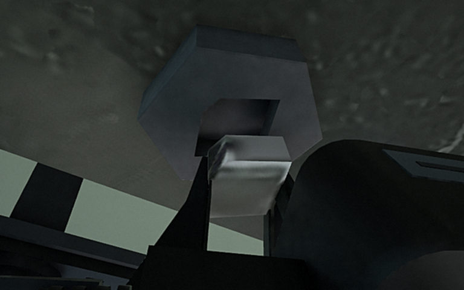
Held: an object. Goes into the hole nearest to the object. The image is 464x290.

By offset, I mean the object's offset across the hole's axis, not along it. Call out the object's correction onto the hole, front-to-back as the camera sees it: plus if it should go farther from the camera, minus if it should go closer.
-7.0 mm
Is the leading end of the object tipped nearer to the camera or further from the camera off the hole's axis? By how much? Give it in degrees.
further, 11°
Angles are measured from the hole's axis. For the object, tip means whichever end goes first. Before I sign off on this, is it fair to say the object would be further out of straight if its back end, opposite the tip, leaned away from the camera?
No
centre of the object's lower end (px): [239, 167]
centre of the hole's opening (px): [234, 130]
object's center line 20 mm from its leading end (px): [242, 195]
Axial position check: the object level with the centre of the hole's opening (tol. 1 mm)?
no
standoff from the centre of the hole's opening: 0.0195 m
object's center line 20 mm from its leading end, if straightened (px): [242, 201]
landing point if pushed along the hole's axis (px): [236, 140]
